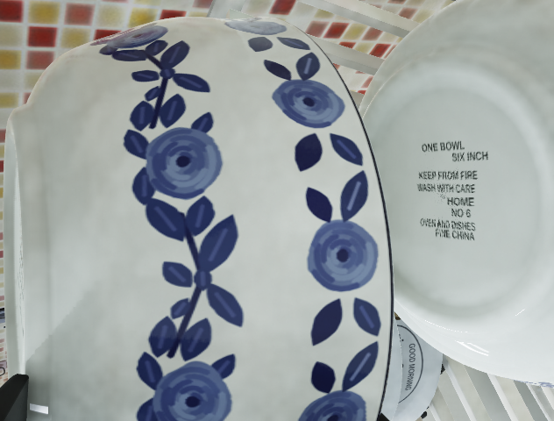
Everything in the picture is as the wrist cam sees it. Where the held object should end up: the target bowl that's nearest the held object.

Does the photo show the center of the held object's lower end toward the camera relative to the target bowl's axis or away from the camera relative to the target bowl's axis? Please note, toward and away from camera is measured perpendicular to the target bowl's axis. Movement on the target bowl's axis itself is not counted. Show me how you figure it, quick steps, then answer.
Leading end at (240, 262), target bowl at (436, 197)
Gap along the axis ≈ 54.8 mm
Pushed straight on, it lands at (367, 237)
Its miss has a component of 74.5 px away from the camera
Scale that way ≈ 1.98 px/mm
Offset = 74.5 / 1.98 = 37.6 mm
So: Away
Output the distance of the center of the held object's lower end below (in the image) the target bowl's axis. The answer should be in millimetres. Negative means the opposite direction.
+9.8
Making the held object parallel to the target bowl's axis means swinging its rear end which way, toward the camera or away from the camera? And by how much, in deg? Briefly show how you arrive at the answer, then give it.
Leading end at (240, 262)
50 mm back along its center line: (83, 273)
If it were straight, that would be at (85, 292)
The difference has a component of 0.9 px away from the camera
At about 0.7 px/mm, that's 0.9 / 0.7 = 1.3 mm
Its rear end leans asin(1.3 / 50) = 1° that way, so its leading end points toward the camera
So: Toward, 1 degree
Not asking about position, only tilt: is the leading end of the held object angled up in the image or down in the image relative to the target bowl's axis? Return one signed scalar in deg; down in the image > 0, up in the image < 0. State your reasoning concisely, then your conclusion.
Leading end at (240, 262)
50 mm back along its center line: (83, 273)
If it were straight, that would be at (85, 292)
The difference has a component of 19.1 px up in the image
At about 3.51 px/mm, that's 19.1 / 3.51 = 5.4 mm
Its rear end leans asin(5.4 / 50) = 6° that way, so its leading end points down in the image
So: +6
